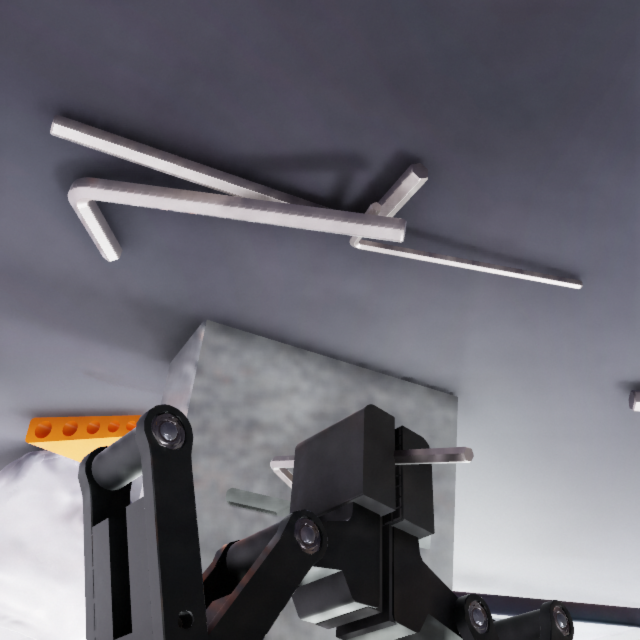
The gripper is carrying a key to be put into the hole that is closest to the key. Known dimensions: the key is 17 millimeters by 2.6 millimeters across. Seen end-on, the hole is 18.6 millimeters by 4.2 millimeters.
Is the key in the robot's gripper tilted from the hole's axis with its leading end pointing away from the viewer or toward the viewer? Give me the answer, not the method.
toward
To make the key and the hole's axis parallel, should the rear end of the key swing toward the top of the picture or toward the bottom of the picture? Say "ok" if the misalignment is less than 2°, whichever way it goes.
up
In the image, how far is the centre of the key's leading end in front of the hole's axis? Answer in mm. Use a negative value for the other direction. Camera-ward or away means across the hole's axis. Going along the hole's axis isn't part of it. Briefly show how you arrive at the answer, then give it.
Leading end at [292, 484], hole at [261, 503]
Gap along the axis ≈ 25.5 mm
Pushed straight in, it lands at [250, 506]
Its miss has a component of 11.3 px toward the viewer
Scale that way ≈ 3.85 px/mm
Offset = 11.3 / 3.85 = 2.9 mm
Final answer: 2.9
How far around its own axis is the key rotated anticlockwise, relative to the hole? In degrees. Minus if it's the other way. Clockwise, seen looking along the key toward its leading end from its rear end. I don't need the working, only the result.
-23
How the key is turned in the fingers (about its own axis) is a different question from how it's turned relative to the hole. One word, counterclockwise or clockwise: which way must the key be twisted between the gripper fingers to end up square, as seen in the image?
counterclockwise
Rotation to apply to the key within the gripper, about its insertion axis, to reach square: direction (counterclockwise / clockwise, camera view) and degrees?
counterclockwise, 16°
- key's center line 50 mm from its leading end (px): [470, 485]
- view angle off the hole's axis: 24°
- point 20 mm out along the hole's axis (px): [294, 486]
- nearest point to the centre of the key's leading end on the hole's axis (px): [304, 481]
